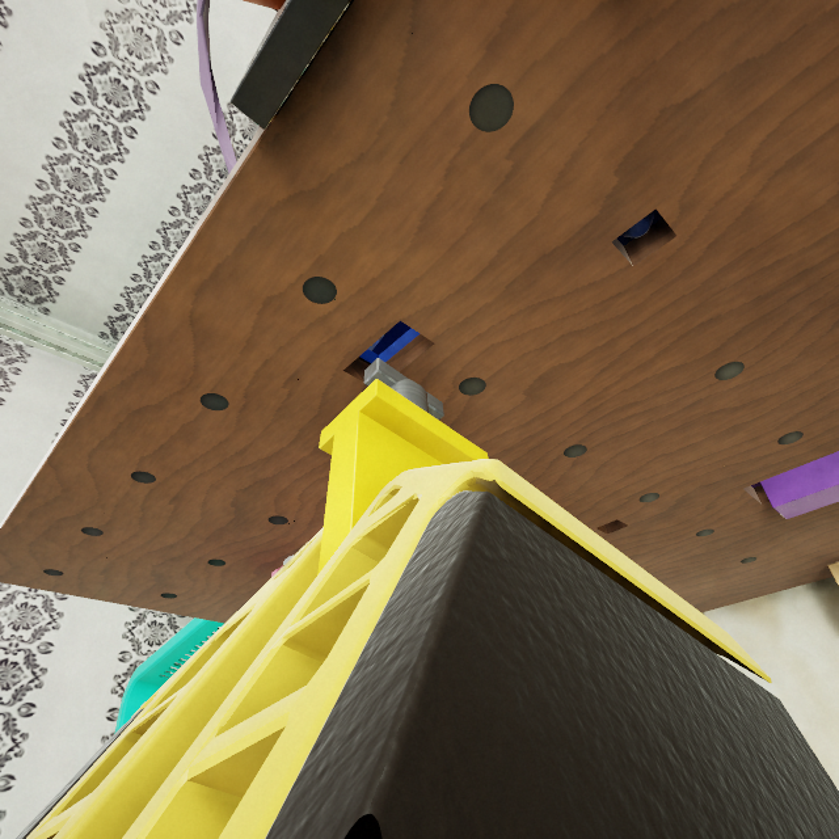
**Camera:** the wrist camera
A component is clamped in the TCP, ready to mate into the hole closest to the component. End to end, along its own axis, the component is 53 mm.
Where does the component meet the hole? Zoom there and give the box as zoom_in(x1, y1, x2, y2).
zoom_in(240, 190, 540, 490)
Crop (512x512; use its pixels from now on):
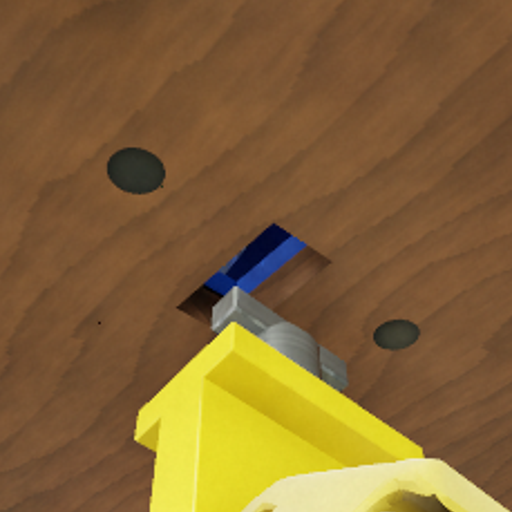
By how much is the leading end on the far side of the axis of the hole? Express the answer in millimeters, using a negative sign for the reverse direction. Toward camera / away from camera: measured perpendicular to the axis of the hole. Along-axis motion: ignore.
-4
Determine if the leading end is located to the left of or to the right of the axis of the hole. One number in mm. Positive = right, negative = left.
3
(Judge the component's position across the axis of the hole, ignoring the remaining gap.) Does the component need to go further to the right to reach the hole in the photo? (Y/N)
N
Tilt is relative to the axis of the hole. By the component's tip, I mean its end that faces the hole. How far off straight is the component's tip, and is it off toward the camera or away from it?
11°, away from the camera
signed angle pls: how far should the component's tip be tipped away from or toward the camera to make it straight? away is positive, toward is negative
-11°
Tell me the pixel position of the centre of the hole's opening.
(252, 284)
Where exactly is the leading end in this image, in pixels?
(281, 335)
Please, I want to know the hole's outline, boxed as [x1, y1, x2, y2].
[177, 223, 331, 338]
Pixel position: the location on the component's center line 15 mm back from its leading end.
(284, 431)
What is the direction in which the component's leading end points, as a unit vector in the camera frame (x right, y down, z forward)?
[-0.04, -0.66, 0.75]
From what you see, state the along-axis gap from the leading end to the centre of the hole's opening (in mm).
12 mm
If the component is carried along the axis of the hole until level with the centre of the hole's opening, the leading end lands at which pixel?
(277, 259)
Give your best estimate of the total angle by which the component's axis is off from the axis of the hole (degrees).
11 degrees
